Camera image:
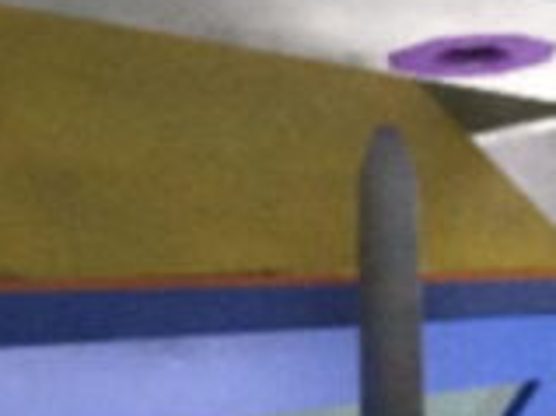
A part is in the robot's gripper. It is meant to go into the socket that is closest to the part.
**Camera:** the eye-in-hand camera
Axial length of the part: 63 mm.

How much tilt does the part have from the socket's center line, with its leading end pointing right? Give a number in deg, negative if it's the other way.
1
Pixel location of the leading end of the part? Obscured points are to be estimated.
(386, 126)
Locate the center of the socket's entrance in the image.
(471, 57)
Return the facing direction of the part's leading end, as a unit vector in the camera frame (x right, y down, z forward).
[-0.03, -0.91, 0.41]
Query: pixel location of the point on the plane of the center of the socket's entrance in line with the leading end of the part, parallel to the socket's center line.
(383, 67)
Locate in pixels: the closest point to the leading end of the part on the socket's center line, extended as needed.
(476, 116)
